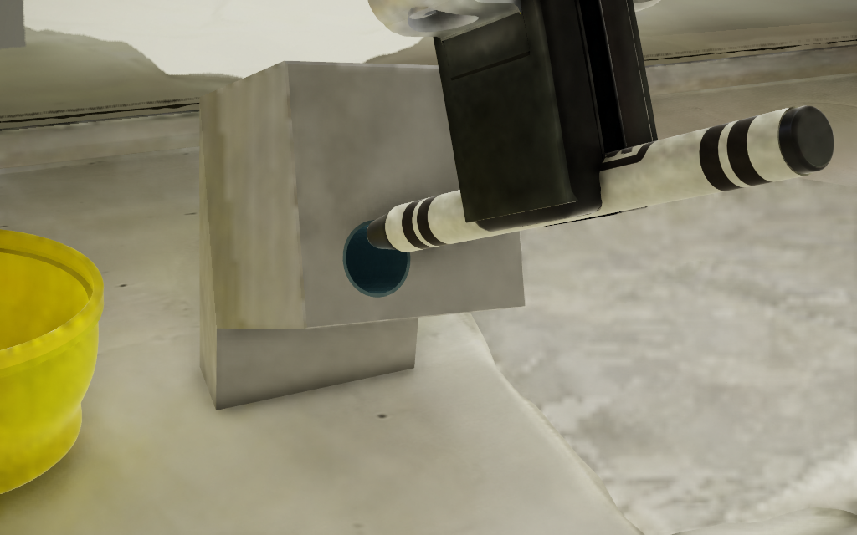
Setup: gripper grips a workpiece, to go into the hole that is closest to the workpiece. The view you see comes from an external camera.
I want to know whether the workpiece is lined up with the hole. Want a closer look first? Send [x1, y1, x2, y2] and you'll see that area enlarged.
[210, 150, 500, 440]
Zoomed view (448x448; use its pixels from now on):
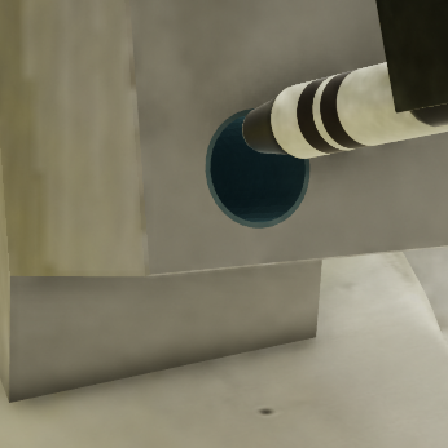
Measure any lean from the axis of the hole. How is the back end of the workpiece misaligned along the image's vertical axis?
Tilted up
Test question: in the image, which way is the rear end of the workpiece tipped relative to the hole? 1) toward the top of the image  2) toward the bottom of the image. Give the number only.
1
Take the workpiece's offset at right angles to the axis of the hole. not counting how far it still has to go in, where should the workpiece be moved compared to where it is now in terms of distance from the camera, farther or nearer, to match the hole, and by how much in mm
farther, 5.7 mm
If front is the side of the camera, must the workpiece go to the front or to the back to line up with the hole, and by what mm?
To the back, 5.7 mm.
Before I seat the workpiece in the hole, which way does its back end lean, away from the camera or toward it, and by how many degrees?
Away from the camera, by 4 degrees.
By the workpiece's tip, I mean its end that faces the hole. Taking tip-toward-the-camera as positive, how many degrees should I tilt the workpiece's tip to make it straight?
-4 degrees
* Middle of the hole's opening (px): (258, 168)
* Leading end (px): (256, 131)
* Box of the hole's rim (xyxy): [210, 114, 305, 222]
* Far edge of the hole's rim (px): (305, 162)
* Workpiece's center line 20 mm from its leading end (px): (365, 107)
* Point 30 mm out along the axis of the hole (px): (403, 154)
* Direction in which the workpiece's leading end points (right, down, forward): [-0.58, 0.10, 0.81]
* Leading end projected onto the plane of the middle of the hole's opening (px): (211, 137)
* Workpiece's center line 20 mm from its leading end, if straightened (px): (355, 118)
